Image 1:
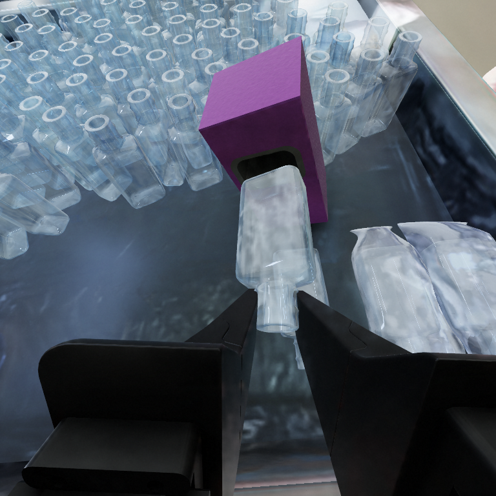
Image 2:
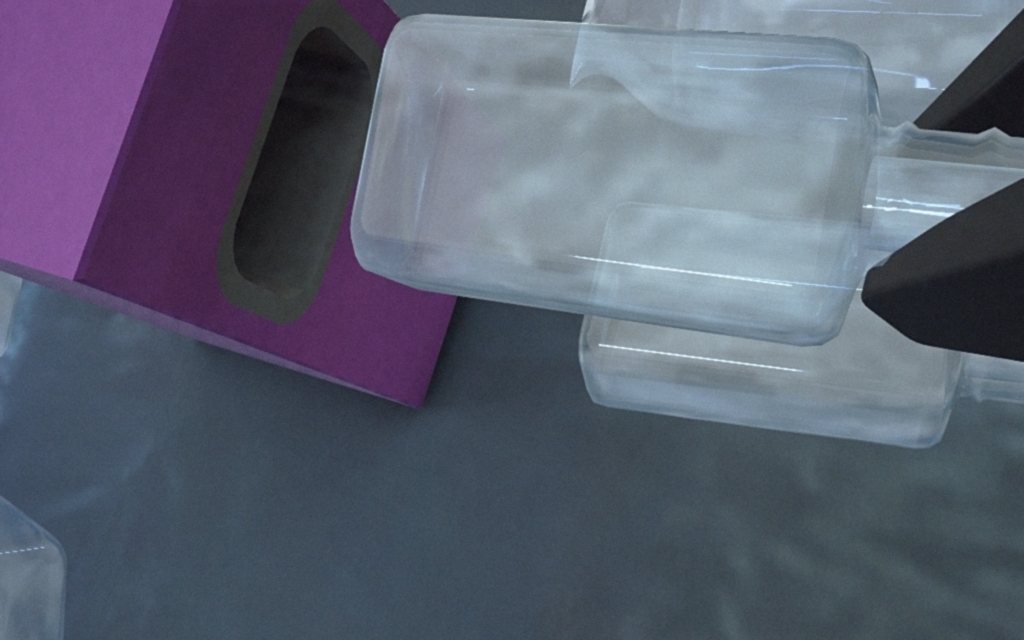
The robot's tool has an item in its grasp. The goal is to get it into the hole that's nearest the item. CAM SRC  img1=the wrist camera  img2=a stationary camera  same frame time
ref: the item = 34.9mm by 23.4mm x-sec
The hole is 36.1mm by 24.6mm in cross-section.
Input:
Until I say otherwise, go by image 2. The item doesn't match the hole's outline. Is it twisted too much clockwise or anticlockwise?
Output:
anticlockwise
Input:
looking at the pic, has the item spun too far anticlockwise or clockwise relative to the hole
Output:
anticlockwise
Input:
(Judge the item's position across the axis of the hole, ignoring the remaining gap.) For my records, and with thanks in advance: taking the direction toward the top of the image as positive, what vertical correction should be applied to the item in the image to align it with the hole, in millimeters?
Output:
-4.7 mm
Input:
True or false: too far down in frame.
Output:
False
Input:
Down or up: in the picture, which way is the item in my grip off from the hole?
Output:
up
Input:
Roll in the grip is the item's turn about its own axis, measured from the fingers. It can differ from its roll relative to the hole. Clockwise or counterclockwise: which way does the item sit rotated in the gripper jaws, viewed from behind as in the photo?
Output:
Counterclockwise
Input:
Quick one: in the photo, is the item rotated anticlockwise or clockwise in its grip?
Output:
It's rotated anticlockwise in its grip.
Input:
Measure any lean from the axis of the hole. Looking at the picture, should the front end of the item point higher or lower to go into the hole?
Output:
higher
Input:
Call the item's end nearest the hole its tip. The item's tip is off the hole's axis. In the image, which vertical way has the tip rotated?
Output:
Down
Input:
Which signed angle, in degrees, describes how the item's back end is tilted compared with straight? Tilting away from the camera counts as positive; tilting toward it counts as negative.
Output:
-2°
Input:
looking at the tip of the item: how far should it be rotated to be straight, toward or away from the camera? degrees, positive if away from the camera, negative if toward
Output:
-2°
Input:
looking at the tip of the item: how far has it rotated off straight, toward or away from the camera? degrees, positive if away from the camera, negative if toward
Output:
+2°
